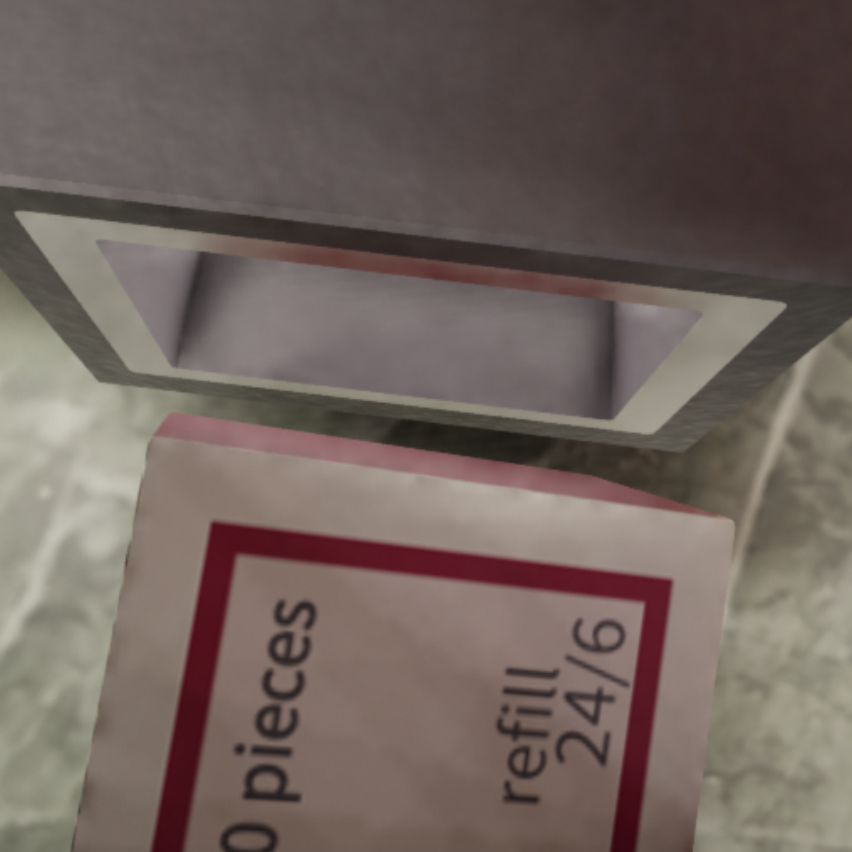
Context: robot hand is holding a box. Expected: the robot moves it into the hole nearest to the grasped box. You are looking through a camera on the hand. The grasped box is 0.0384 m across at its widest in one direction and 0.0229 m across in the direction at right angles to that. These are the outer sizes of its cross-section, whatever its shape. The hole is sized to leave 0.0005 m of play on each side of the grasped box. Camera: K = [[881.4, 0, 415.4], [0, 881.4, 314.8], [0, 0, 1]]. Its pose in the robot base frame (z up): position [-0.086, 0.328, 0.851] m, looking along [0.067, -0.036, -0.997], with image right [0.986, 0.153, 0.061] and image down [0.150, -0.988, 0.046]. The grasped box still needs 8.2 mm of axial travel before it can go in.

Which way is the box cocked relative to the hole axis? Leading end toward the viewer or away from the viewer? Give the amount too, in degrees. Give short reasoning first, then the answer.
If it were straight, the box would be seen about 75° from end-on
It's seen about 94° from end-on
Its back end leans 94 - 75 = 19° away from the viewer, so its leading end points toward the viewer
=> toward, 19°
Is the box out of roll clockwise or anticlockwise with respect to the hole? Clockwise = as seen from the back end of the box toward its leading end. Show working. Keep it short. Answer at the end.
Across its leading end, its midline runs from (159, 420) to (655, 494)
Matched to the hole, that would run from (170, 417) to (678, 502)
So it's rolled about 13° clockwise
=> clockwise
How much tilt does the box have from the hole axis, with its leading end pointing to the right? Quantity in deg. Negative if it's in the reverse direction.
3
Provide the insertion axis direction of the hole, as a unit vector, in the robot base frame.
[0.00, 0.90, -0.44]
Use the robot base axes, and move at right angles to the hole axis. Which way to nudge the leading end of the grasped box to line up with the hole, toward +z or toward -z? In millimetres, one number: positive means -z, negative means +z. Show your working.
Move to the right ≈ -3.2 mm, along [1.00, 0.03, 0.07]
Move away from the viewer ≈ -1.7 mm, along [0.08, -0.43, -0.90]
z: -3.2 × 0.07 + -1.7 × -0.9 = 1.3 mm
=> -1.3
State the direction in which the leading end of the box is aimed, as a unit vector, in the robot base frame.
[0.02, 0.99, -0.12]
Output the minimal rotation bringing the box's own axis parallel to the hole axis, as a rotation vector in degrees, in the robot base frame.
[-19, 0, 1]
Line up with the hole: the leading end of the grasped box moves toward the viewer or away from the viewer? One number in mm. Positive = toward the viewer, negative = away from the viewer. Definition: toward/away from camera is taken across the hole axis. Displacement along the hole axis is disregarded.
1.7
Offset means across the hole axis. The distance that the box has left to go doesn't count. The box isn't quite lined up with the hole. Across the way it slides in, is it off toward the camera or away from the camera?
away
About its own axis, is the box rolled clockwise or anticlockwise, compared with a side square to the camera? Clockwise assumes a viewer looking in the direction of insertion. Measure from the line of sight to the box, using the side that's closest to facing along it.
clockwise
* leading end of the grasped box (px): (423, 459)
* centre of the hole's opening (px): (394, 344)
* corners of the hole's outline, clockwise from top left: (93, 238), (705, 311), (612, 420), (171, 367)
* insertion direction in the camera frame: [0.11, -0.91, 0.40]
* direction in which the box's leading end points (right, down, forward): [0.16, -0.98, 0.08]
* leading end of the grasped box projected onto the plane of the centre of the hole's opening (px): (434, 357)
